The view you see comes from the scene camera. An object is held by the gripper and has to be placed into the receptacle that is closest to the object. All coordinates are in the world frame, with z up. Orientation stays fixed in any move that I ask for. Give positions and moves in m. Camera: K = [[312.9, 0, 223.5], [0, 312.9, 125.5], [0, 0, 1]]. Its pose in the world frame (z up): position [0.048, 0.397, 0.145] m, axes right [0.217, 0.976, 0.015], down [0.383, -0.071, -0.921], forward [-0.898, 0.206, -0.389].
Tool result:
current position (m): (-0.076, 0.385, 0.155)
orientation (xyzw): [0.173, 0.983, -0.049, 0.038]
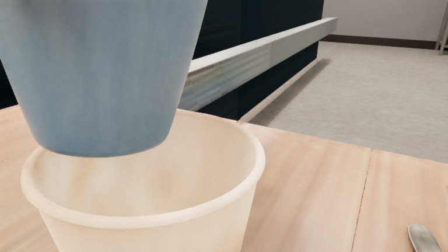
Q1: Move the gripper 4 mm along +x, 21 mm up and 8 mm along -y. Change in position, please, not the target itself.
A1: (0.004, -0.008, 0.021)
